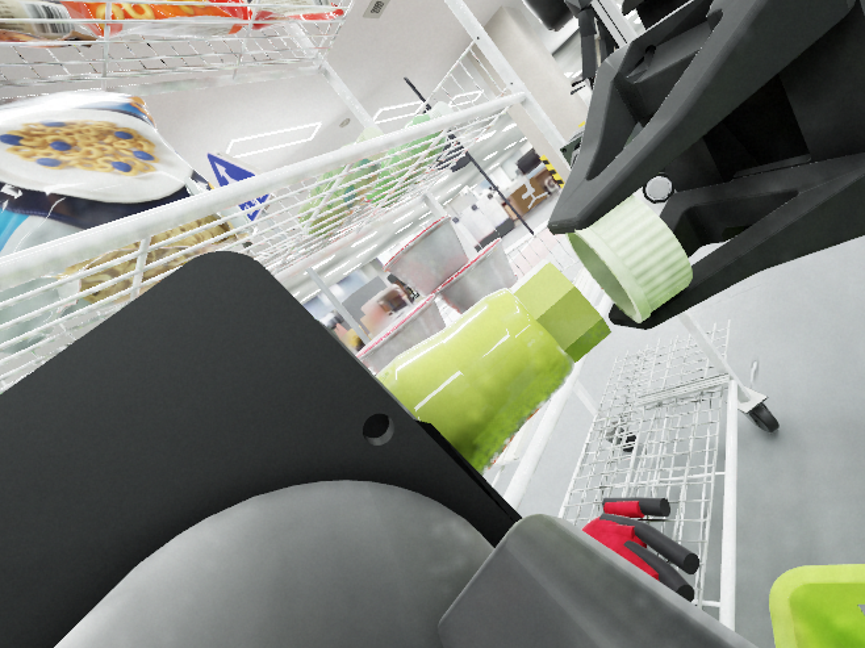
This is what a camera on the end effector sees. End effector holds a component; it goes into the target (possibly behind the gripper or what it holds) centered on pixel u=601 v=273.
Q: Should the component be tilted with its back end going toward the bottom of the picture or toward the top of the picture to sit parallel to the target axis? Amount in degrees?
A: Up, 4°
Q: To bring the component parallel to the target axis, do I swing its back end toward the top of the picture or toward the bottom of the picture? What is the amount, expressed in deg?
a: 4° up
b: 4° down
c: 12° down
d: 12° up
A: a
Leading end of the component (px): [576, 294]
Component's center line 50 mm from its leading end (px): [440, 413]
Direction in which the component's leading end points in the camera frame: [0.74, -0.67, -0.10]
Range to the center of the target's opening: 11.6 cm
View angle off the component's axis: 85°
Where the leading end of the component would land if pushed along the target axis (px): [601, 275]
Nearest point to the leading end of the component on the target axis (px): [575, 292]
